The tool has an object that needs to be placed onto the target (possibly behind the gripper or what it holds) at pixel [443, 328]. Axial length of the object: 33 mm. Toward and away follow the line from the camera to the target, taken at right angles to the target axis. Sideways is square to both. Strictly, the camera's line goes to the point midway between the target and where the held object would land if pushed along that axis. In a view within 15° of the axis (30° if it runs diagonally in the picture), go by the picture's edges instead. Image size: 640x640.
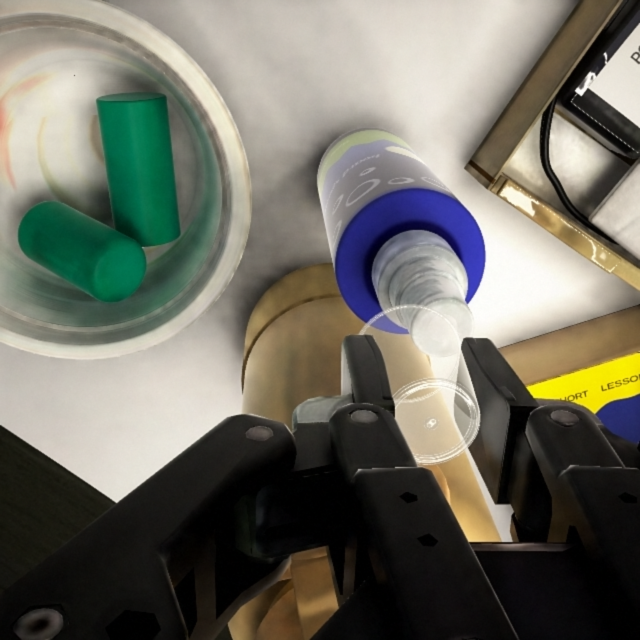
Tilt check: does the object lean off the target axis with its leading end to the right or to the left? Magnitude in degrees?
0°
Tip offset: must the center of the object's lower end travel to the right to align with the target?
yes
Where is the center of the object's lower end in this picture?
[406, 354]
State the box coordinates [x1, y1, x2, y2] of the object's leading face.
[352, 303, 460, 402]
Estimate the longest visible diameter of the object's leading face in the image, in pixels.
110 px
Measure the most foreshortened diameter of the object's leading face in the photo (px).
97 px
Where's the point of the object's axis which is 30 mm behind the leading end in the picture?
[428, 416]
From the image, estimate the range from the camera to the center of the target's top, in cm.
19.8 cm
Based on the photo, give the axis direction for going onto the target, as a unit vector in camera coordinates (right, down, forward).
[-0.05, -0.40, 0.92]
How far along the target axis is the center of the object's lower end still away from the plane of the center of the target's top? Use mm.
12 mm
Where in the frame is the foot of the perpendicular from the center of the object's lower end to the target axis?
[452, 348]
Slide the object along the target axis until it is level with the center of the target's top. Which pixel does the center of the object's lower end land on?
[399, 334]
